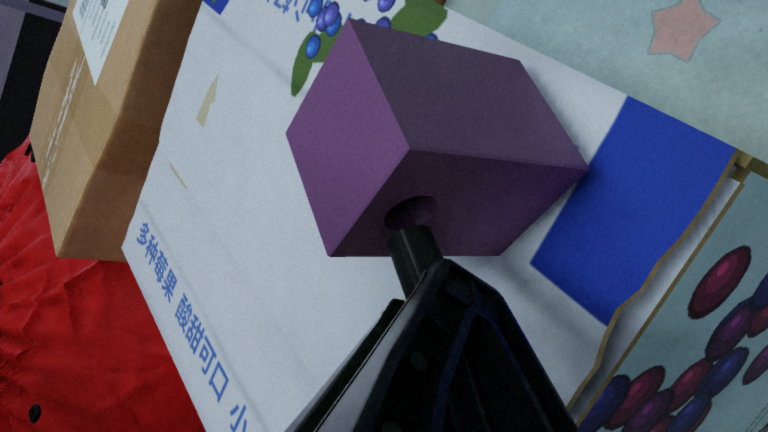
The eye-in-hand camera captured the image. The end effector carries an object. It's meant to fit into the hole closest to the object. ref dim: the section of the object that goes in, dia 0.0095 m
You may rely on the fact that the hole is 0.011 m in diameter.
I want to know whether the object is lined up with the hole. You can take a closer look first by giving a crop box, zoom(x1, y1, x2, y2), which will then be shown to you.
zoom(340, 140, 470, 270)
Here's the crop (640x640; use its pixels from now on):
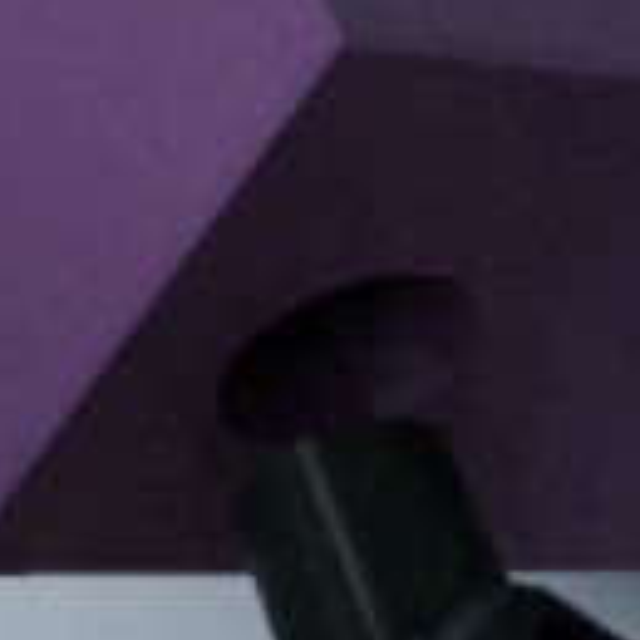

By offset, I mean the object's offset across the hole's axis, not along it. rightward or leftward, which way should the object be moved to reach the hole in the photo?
rightward

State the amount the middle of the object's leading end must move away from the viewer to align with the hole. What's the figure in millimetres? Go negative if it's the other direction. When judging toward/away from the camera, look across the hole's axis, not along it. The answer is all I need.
-1.6

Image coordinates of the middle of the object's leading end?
(340, 484)

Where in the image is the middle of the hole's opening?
(349, 362)

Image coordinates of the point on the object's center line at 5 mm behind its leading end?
(383, 591)

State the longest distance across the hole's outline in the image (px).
281 px

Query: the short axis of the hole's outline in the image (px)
140 px

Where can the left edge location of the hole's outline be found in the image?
(218, 419)

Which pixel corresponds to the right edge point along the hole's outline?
(480, 305)

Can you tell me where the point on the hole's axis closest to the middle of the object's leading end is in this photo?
(385, 444)

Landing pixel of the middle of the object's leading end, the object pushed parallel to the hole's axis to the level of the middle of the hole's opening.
(305, 402)
